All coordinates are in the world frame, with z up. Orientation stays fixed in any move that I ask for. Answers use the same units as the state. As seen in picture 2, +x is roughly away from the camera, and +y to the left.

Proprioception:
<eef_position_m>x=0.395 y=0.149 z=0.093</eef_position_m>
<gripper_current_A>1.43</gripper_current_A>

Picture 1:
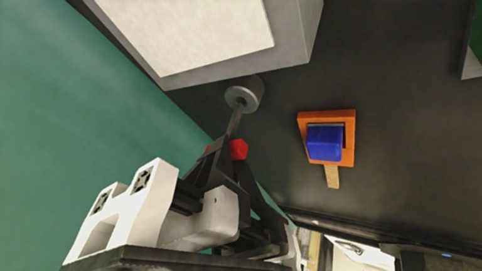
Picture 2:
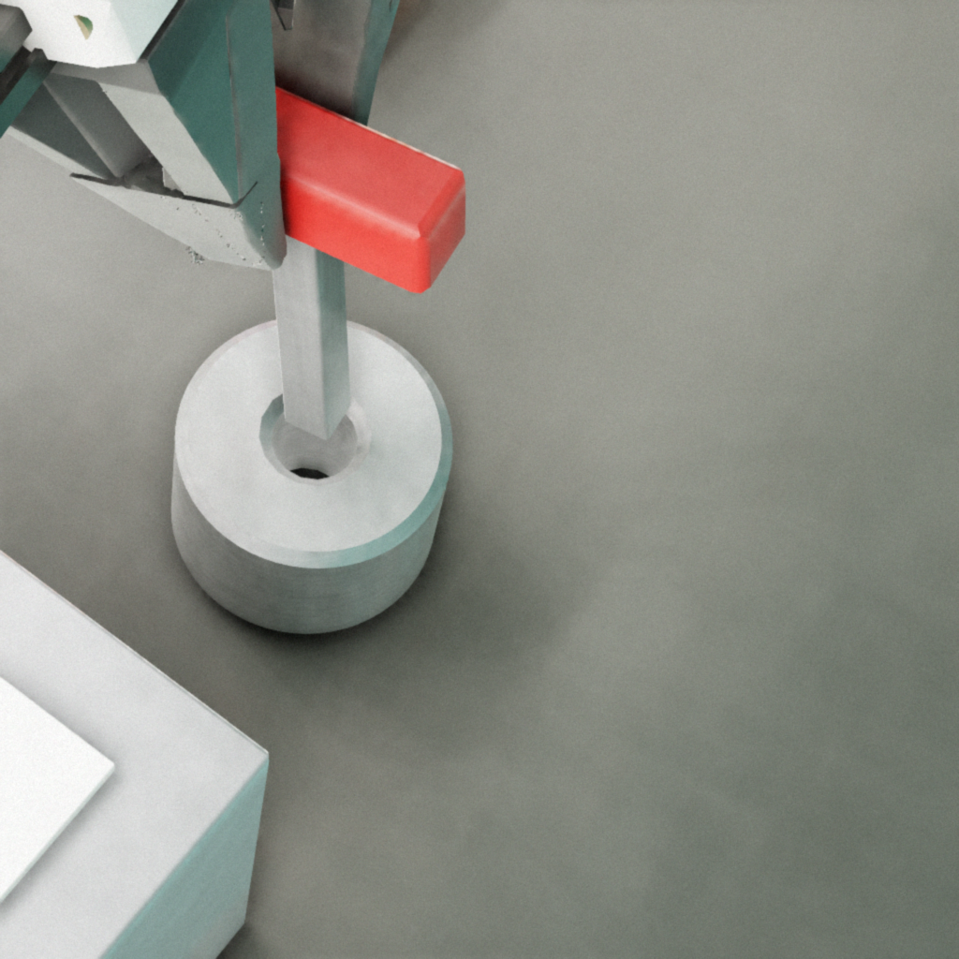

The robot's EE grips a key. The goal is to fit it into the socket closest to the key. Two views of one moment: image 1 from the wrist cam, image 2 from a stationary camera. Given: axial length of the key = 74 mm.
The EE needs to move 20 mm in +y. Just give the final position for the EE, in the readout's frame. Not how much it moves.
x=0.395 y=0.169 z=0.093

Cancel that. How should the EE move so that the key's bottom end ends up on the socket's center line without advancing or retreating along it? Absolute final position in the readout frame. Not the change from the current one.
x=0.393 y=0.149 z=0.093
